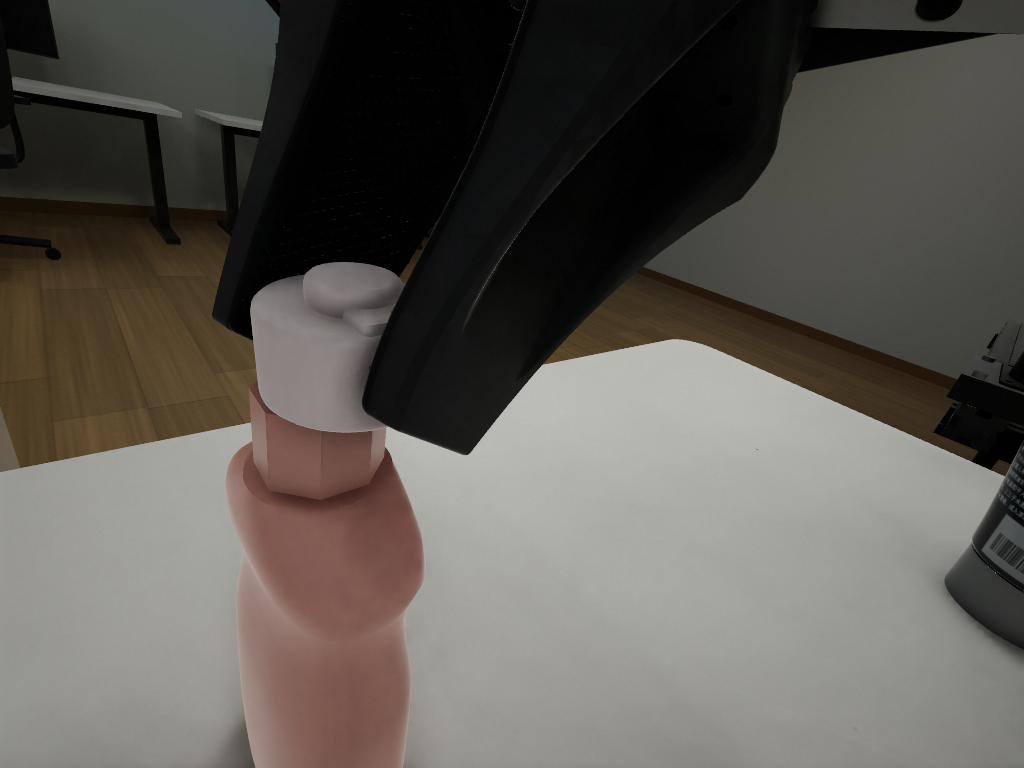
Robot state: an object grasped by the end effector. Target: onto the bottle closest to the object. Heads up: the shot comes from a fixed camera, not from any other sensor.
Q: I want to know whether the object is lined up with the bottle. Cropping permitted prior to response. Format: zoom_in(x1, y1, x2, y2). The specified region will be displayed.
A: zoom_in(220, 180, 540, 500)
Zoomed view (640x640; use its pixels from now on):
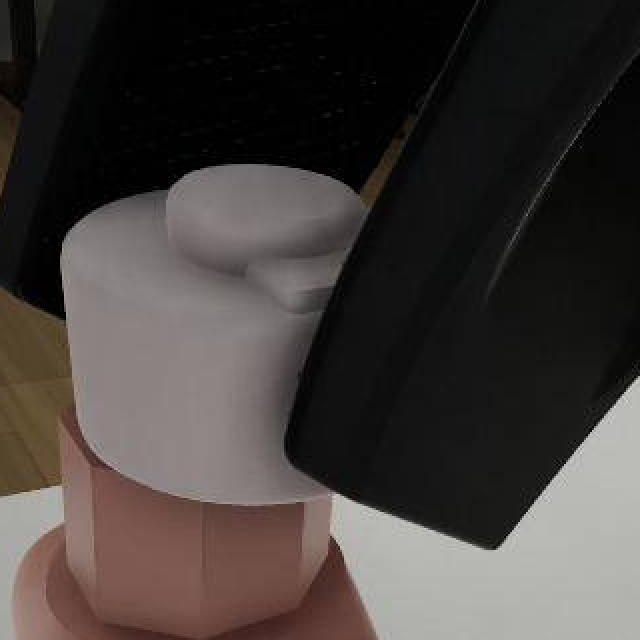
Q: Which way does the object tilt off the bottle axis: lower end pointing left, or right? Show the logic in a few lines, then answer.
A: Lower end at (262, 415)
10 mm back along its center line: (262, 297)
If it were straight, that would be at (268, 296)
The difference has a component of 5.4 px left
At about 14.47 px/mm, that's 5.4 / 14.47 = 0.4 mm
Its top leans asin(0.4 / 10) = 2° that way, so its lower end points right
=> right
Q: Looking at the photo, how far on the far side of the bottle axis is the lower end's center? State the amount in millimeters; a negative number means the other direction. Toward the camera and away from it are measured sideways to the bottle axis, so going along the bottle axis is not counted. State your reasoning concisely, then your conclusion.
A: Lower end at (262, 415), bottle at (203, 416)
Gap along the axis ≈ 1.0 mm
Pushed straight on, it lands at (262, 426)
Its miss has a component of 9.0 px toward the camera
Scale that way ≈ 6.22 px/mm
Offset = 9.0 / 6.22 = 1.4 mm
=> -1.4
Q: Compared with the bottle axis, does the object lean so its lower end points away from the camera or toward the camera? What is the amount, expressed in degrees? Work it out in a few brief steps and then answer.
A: Lower end at (262, 415)
10 mm back along its center line: (262, 297)
If it were straight, that would be at (268, 296)
The difference has a component of 2.0 px toward the camera
At about 5.17 px/mm, that's 2.0 / 5.17 = 0.4 mm
Its top leans asin(0.4 / 10) = 2° that way, so its lower end points away from the camera
=> 2° away
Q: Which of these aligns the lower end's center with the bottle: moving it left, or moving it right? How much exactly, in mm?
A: 4.4 mm left
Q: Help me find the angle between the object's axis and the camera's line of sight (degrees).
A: 59
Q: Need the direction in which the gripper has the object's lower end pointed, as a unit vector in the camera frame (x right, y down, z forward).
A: [-0.16, 0.86, 0.48]
